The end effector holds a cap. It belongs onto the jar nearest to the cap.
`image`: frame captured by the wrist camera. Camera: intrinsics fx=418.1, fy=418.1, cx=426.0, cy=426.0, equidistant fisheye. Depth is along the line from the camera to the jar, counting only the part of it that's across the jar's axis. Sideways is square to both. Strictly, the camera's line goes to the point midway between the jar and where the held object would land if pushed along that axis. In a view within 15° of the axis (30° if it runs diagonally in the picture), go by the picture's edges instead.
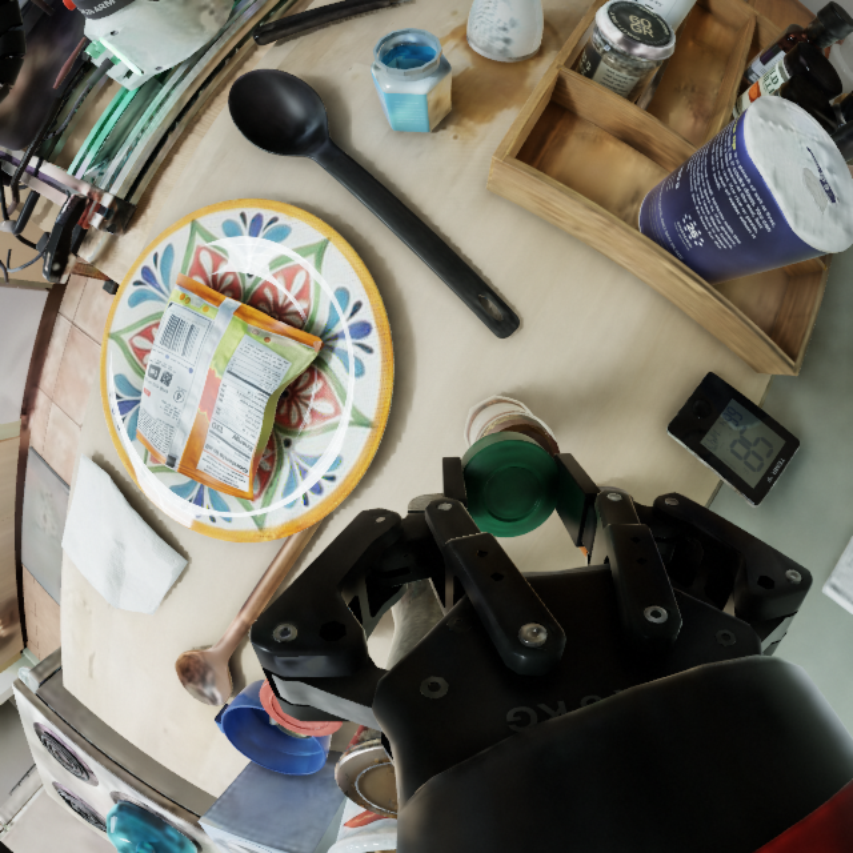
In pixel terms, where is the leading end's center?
(504, 477)
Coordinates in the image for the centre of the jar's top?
(521, 464)
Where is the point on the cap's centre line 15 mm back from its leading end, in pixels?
(510, 490)
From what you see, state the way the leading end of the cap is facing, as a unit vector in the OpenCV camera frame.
[0.01, -0.24, 0.97]
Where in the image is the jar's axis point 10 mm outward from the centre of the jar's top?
(525, 470)
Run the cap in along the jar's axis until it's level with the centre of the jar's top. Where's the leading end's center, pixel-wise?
(503, 474)
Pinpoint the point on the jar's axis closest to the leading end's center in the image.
(523, 466)
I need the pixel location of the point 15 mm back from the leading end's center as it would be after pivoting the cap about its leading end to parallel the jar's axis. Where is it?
(508, 487)
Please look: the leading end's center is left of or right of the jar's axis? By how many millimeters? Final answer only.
Left, 9.2 mm
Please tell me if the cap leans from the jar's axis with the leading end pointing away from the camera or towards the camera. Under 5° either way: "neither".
Towards
